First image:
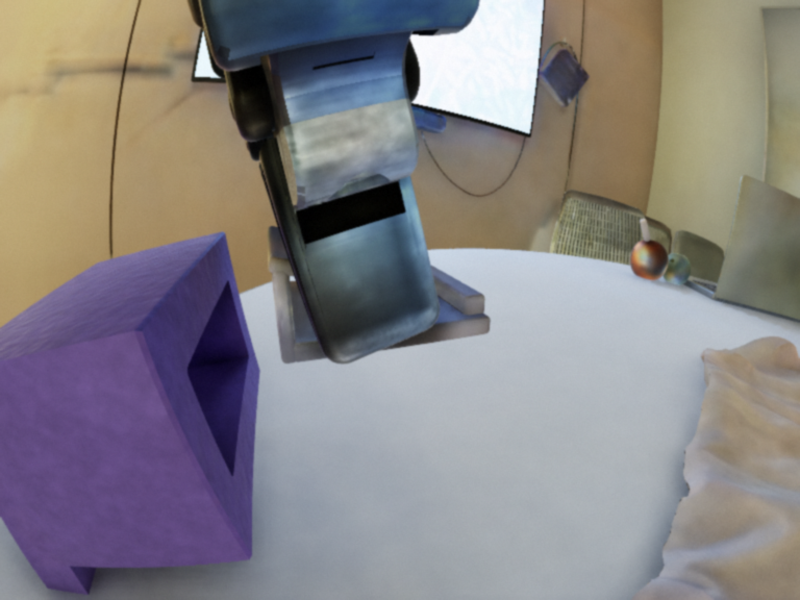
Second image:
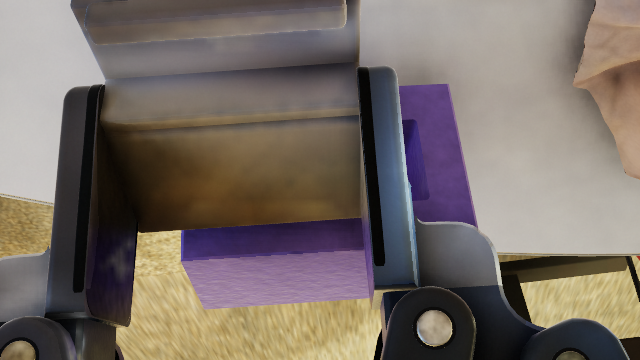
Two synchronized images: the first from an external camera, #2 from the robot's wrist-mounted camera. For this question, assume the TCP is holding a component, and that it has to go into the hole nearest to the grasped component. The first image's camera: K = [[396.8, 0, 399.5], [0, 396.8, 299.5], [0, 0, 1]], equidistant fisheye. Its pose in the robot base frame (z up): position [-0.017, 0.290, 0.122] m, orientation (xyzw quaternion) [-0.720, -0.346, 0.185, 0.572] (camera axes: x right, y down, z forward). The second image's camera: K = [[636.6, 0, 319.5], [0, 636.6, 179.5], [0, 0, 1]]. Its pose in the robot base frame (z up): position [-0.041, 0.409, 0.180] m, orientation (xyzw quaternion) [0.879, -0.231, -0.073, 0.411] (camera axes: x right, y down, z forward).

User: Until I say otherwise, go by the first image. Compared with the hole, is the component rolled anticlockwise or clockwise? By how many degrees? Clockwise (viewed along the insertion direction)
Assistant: 1° clockwise

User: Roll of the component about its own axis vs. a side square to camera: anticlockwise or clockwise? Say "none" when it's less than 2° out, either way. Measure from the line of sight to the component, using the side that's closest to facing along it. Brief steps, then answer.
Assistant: Across its leading end, its midline runs from (266, 238) to (275, 323)
Square to the camera, that would run from (266, 237) to (275, 326)
So it's rolled about 15° anticlockwise
Answer: Anticlockwise

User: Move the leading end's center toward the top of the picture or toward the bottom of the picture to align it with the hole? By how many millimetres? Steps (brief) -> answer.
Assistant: Leading end at (270, 282), hole at (226, 360)
Gap along the axis ≈ 10.5 mm
Pushed straight in, it lands at (225, 291)
Its miss has a component of 68.2 px toward the top of the picture
Scale that way ≈ 4.86 px/mm
Offset = 68.2 / 4.86 = 14.0 mm
Answer: 14.0 mm down

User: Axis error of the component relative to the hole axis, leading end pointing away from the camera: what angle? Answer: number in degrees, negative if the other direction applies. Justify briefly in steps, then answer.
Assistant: Leading end at (270, 282)
30 mm back along its center line: (400, 269)
If it were straight, that would be at (401, 257)
The difference has a component of 3.0 px further from the camera
At about 1.03 px/mm, that's 3.0 / 1.03 = 2.9 mm
Its tail end leans asin(2.9 / 30) = 6° that way, so its leading end points nearer to the camera
Answer: -6

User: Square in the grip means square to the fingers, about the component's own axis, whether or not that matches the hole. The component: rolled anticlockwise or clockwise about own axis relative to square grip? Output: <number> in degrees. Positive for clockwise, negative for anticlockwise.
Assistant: -1

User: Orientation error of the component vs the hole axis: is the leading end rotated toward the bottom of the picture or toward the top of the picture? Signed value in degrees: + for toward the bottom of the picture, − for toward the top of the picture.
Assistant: -5

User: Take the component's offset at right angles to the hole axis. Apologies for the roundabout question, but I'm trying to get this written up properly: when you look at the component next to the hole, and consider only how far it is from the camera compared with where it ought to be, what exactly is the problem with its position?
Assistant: It's too far from the camera

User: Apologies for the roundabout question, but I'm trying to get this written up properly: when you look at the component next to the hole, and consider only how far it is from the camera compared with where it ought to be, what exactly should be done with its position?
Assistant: Move it closer to the camera
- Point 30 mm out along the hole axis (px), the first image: (376, 330)
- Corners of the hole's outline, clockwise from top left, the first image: (228, 279), (249, 355), (233, 478), (186, 370)
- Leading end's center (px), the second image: (251, 183)
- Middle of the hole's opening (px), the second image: (325, 163)
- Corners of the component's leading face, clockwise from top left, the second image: (146, 151), (356, 136), (365, 219), (138, 235)
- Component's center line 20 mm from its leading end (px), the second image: (236, 121)
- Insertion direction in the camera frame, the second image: [-0.03, 0.45, 0.89]
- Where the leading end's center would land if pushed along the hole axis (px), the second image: (254, 205)

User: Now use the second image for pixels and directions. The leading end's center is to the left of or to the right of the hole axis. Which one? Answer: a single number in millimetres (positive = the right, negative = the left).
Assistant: -15.3

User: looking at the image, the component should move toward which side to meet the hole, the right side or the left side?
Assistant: the right side
